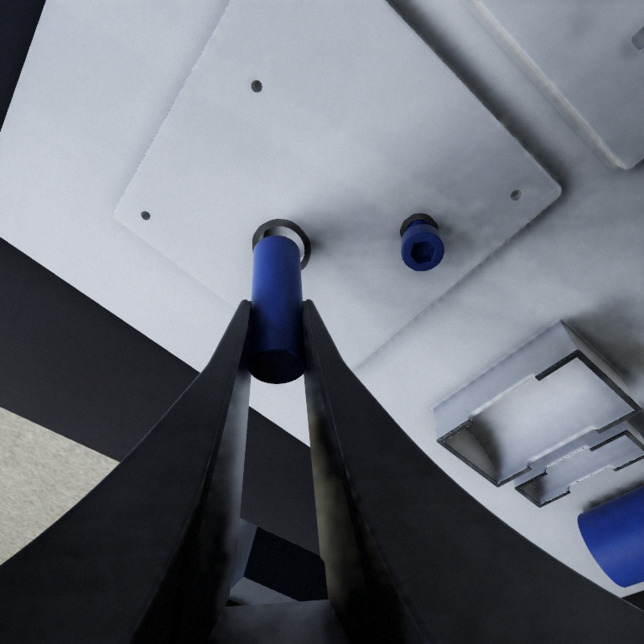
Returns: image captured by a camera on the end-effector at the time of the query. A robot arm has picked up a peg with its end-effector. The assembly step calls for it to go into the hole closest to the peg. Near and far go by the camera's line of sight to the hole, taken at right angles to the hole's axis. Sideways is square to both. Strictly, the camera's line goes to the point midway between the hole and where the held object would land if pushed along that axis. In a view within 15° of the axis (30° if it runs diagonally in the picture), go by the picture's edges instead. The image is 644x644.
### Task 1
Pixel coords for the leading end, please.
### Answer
(276, 253)
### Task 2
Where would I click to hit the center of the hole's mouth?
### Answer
(281, 249)
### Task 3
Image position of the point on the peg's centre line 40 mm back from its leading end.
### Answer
(277, 342)
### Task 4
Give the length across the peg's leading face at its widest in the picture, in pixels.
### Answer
46 px
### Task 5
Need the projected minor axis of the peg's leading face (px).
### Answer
36 px
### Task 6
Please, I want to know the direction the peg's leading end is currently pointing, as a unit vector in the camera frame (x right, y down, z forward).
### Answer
[-0.07, -0.75, 0.66]
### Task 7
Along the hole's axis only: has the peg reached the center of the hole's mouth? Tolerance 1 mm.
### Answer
no
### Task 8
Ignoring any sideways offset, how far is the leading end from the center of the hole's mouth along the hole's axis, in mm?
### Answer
7.6 mm
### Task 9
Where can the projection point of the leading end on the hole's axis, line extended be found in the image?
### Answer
(276, 257)
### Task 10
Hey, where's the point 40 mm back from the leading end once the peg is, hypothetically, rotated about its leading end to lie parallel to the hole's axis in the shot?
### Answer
(244, 310)
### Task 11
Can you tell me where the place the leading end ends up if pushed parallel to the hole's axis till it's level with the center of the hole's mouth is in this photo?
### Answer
(281, 244)
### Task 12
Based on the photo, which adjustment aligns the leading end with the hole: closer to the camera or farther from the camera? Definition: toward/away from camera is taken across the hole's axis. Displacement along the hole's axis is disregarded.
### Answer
farther
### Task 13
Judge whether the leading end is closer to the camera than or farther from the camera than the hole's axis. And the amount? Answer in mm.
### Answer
closer, 1.4 mm
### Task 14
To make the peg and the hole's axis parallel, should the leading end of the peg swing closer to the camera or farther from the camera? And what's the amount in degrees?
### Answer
farther, 9°
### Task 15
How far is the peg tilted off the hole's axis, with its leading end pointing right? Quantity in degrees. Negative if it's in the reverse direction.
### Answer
-18
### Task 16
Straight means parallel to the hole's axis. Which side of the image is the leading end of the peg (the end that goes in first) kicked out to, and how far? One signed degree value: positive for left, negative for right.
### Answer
18°
